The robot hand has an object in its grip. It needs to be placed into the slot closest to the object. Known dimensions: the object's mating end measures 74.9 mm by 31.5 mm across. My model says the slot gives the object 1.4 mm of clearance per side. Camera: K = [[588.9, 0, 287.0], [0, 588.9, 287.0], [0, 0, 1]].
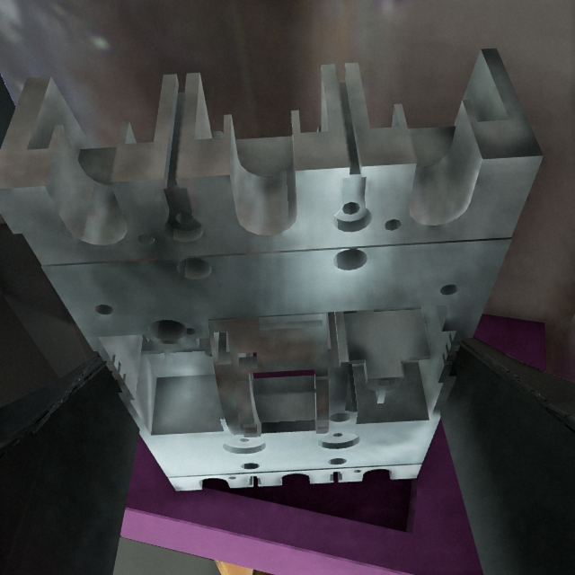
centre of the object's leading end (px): [293, 437]
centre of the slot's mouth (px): [297, 453]
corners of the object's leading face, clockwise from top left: [182, 400], [401, 388], [416, 478], [176, 490]
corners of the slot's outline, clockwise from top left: [201, 387], [423, 428], [412, 533], [167, 479]
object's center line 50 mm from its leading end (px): [286, 363]
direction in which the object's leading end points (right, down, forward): [0.05, 0.59, 0.81]
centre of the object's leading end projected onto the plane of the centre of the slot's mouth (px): [294, 440]
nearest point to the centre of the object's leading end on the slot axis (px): [297, 450]
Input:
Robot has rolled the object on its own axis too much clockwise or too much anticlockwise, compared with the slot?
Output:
anticlockwise
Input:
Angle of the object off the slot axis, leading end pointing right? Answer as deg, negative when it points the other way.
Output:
-0.4
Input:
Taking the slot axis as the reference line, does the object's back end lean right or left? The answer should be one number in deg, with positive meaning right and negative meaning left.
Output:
0.4
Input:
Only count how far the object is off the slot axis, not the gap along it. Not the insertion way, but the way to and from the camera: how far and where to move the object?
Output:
5 mm closer to the camera
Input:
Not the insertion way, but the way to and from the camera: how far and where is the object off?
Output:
5 mm too far from the camera
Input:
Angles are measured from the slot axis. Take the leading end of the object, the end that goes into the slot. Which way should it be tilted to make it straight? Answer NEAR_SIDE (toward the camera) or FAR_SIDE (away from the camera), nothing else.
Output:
NEAR_SIDE
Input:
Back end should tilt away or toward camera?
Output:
away
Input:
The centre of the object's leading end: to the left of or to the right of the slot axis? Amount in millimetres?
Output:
left, 1 mm
